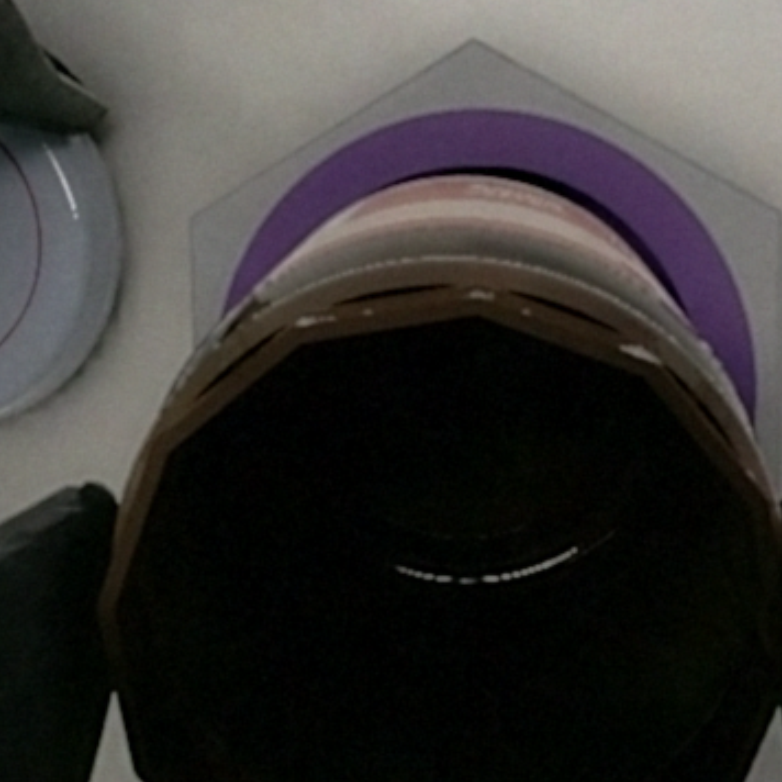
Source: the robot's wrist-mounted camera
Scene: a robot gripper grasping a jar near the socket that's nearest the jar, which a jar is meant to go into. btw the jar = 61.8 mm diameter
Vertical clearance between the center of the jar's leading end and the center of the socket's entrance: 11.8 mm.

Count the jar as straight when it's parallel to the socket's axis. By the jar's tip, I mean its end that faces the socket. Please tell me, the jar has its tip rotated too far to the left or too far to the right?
Too far to the left.
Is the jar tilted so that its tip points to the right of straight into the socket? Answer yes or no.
no
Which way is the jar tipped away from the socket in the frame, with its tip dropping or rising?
rising
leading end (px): [464, 395]
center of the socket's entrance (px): [476, 388]
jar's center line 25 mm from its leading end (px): [461, 435]
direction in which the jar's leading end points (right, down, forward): [0.00, -0.19, 0.98]
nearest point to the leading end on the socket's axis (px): [460, 397]
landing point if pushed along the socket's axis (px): [480, 385]
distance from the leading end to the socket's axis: 0.7 mm
